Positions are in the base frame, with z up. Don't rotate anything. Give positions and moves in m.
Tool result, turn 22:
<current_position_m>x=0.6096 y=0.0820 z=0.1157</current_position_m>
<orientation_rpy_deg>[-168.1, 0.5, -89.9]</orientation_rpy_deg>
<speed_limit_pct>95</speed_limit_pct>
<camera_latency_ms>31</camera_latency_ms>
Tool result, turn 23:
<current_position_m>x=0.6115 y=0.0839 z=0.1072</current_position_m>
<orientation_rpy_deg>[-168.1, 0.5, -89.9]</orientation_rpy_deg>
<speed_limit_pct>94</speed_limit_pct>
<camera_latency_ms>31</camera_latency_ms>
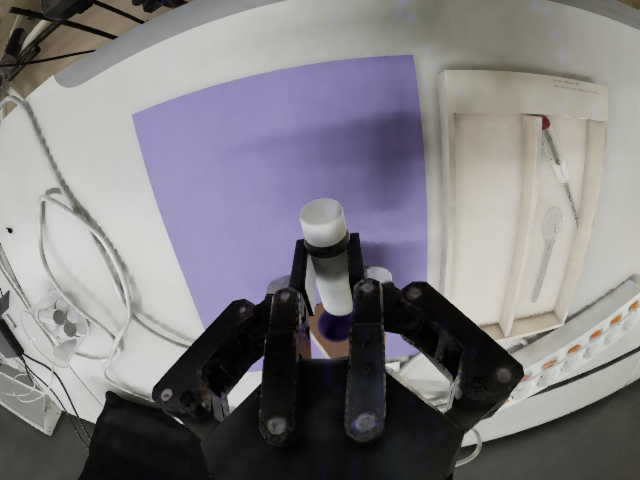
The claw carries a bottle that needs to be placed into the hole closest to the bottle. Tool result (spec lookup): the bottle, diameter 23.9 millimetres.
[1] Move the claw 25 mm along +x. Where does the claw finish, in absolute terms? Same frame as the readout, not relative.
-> x=0.6365 y=0.0839 z=0.1072
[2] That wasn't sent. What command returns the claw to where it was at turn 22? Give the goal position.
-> x=0.6096 y=0.0820 z=0.1157
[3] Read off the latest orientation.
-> [-168.1, 0.5, -89.9]
